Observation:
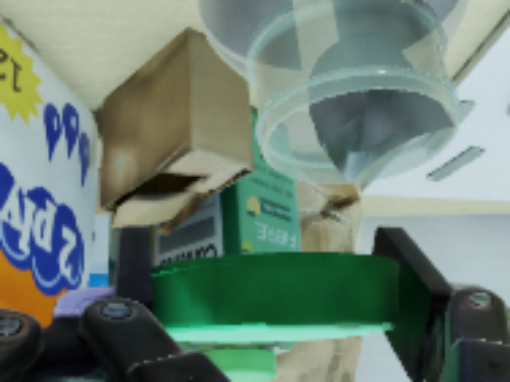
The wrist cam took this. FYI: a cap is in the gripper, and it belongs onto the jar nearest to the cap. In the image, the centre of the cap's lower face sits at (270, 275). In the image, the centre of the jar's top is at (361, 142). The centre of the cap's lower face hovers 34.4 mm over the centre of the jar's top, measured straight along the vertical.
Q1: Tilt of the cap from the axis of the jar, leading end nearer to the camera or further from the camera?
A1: Nearer
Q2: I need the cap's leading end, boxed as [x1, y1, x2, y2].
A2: [142, 251, 399, 291]
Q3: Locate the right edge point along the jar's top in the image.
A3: (458, 129)
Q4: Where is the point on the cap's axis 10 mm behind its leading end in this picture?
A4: (271, 318)
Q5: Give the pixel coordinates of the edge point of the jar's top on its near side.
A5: (361, 88)
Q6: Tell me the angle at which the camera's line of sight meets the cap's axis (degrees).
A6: 82 degrees
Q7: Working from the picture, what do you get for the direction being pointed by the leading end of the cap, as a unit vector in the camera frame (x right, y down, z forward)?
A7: [0.02, -0.94, 0.34]
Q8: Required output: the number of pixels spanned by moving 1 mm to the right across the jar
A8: 3.9
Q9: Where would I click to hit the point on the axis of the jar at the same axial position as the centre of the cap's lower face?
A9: (378, 271)
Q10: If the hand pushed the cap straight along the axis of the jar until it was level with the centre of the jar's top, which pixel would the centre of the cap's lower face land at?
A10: (261, 143)
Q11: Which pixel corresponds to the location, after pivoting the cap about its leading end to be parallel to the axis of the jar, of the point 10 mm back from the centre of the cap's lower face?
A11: (272, 317)
